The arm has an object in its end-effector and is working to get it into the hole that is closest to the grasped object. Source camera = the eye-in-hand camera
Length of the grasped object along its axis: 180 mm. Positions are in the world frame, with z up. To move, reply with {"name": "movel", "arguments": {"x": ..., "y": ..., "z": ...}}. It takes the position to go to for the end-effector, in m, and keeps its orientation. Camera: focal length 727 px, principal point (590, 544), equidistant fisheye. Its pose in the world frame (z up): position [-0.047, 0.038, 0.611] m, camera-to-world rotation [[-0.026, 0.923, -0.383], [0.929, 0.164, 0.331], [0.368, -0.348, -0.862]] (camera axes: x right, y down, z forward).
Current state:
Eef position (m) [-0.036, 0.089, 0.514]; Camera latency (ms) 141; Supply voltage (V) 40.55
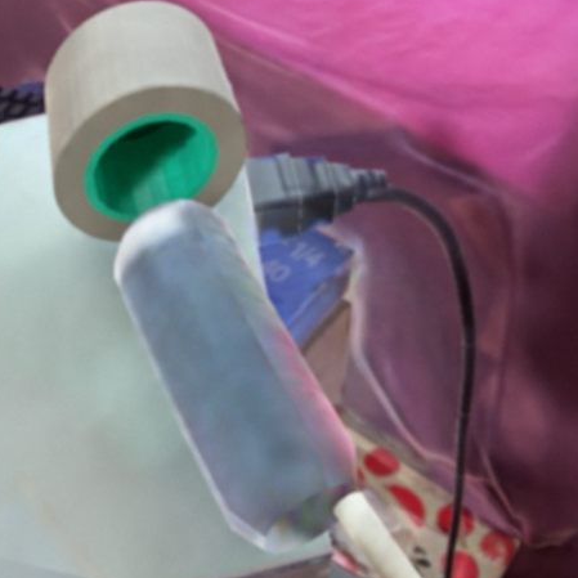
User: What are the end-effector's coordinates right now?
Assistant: [-0.036, 0.089, 0.514]
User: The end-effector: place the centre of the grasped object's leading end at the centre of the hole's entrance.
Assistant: {"name": "movel", "arguments": {"x": -0.048, "y": 0.082, "z": 0.519}}
